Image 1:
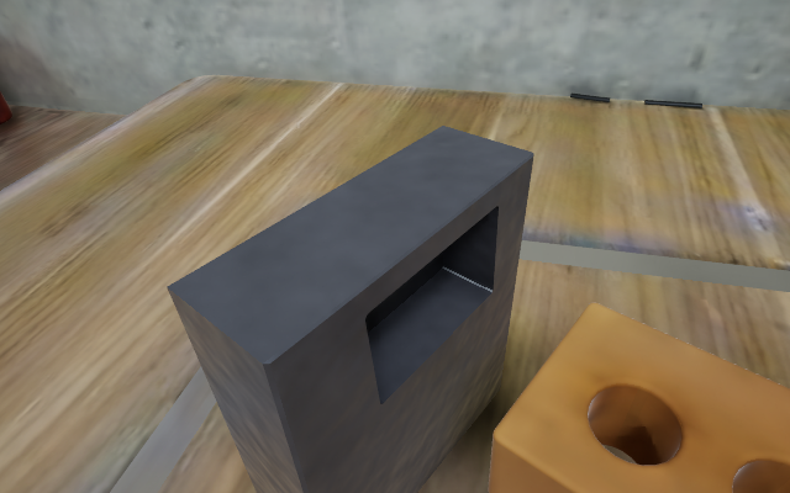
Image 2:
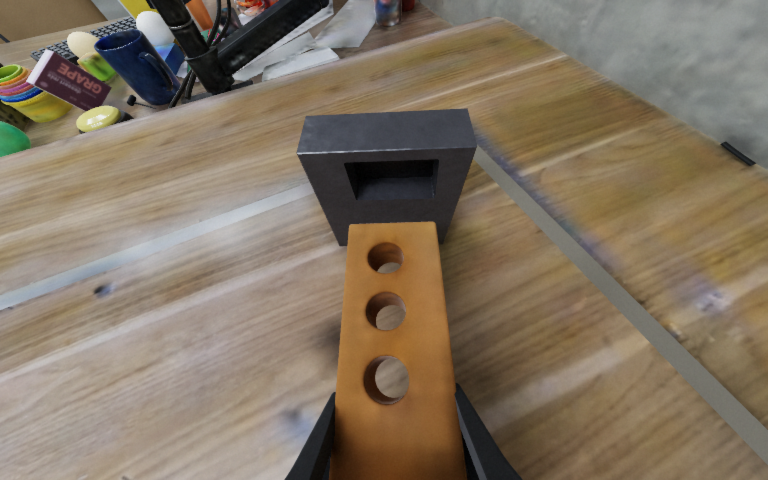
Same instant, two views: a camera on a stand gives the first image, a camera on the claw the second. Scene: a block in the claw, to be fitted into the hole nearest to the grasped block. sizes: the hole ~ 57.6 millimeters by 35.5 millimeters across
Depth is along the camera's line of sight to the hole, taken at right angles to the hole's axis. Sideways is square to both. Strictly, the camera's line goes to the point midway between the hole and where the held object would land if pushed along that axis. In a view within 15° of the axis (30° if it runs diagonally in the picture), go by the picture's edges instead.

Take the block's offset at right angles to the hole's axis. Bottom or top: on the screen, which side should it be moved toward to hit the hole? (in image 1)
top

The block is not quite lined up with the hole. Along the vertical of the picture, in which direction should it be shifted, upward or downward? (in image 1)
Upward

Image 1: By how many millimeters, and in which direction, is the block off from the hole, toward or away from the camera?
10.6 mm away from the camera
